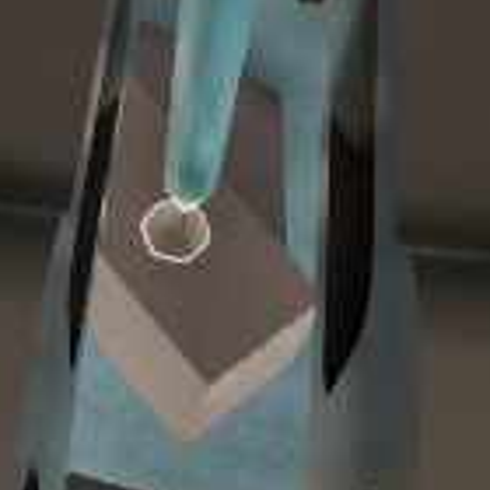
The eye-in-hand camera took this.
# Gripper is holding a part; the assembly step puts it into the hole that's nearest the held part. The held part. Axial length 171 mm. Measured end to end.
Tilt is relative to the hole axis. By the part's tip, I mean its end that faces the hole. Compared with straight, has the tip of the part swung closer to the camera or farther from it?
farther
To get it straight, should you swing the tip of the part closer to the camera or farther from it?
closer
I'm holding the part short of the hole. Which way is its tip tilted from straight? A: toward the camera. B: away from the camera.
B
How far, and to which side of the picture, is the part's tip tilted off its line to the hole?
2° to the right
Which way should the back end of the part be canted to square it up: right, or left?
It should be canted right.
